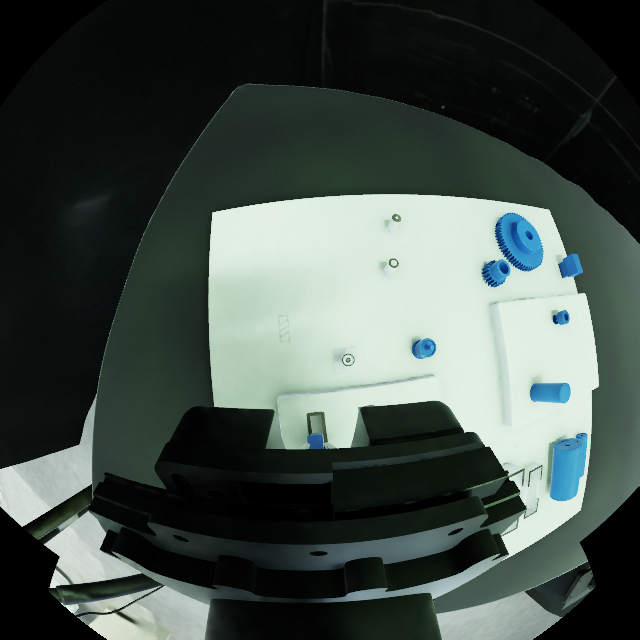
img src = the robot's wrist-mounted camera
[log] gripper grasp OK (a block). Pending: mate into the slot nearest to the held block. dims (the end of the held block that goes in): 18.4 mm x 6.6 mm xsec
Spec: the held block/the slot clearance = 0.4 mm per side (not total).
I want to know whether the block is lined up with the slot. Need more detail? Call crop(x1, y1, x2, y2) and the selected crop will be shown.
crop(270, 400, 370, 500)
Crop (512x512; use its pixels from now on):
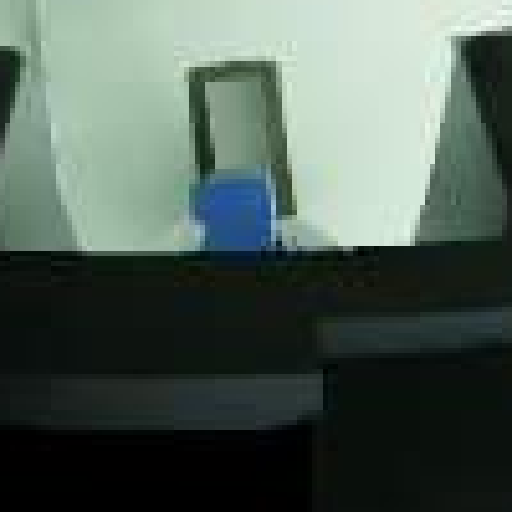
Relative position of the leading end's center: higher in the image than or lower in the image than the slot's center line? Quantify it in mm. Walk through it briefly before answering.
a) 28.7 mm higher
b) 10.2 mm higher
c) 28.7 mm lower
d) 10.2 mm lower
Leading end at (242, 235), slot at (241, 149)
Gap along the axis ≈ 6.5 mm
Pushed straight in, it lands at (242, 222)
Its miss has a component of 72.3 px toward the bottom of the picture
Scale that way ≈ 7.06 px/mm
Offset = 72.3 / 7.06 = 10.2 mm
Answer: d
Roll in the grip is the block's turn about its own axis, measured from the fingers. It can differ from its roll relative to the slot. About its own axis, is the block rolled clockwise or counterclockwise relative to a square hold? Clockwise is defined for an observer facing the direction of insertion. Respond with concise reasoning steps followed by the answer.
Across its leading end, its midline runs from (217, 238) to (267, 231)
Square in the fingers, that would run from (216, 235) to (267, 234)
So it's rolled about 7° counterclockwise
Answer: counterclockwise
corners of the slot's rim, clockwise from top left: (205, 82), (261, 77), (276, 215), (221, 220)
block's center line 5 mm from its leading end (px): (242, 246)
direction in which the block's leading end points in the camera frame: [-0.01, 0.17, 0.99]
